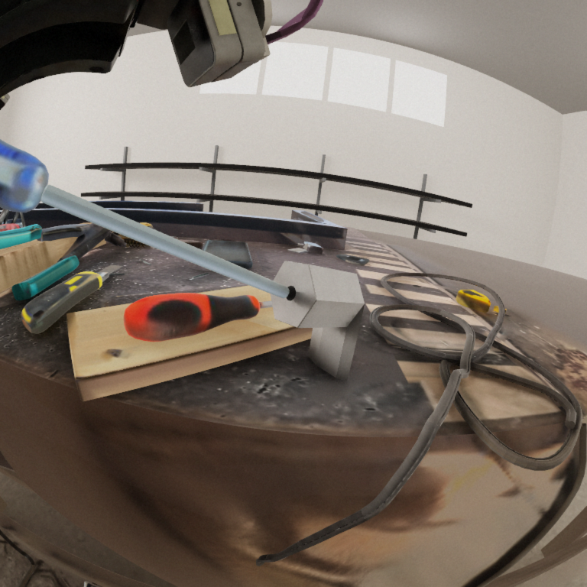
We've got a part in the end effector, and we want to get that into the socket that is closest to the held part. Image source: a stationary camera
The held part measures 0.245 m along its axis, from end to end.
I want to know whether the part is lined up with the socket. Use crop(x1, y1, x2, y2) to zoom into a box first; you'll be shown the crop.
crop(210, 230, 310, 330)
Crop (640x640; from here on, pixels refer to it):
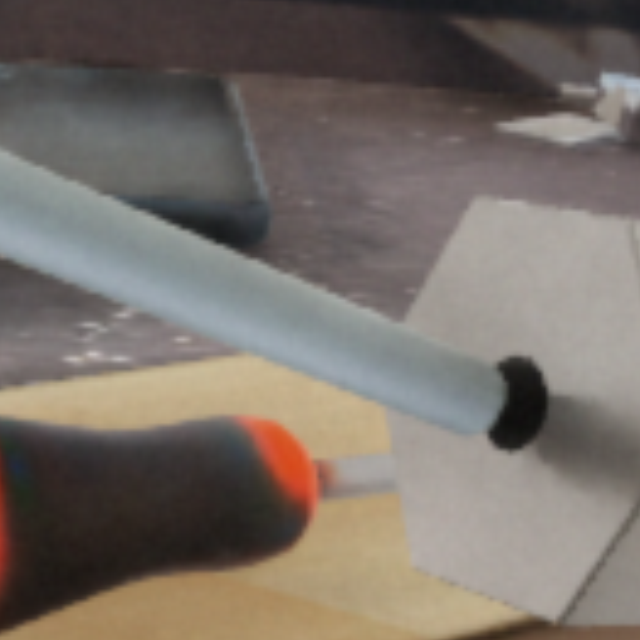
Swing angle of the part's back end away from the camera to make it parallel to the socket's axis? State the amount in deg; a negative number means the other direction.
-2
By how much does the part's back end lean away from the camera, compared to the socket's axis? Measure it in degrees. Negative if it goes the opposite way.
2
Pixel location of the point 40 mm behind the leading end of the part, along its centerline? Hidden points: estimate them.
[102, 241]
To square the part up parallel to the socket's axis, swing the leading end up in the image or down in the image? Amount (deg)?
up, 14 deg
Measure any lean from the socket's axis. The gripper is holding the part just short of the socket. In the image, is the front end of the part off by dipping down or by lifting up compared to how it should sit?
down
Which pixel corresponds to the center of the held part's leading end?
[485, 404]
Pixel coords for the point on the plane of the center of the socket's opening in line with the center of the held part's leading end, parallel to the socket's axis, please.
[514, 406]
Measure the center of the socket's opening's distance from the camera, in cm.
17.2 cm
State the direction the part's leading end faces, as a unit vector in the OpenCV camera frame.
[0.71, 0.31, 0.64]
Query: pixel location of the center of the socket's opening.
[513, 403]
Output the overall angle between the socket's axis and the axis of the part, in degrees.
14 deg
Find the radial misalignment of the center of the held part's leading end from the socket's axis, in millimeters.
0.3 mm
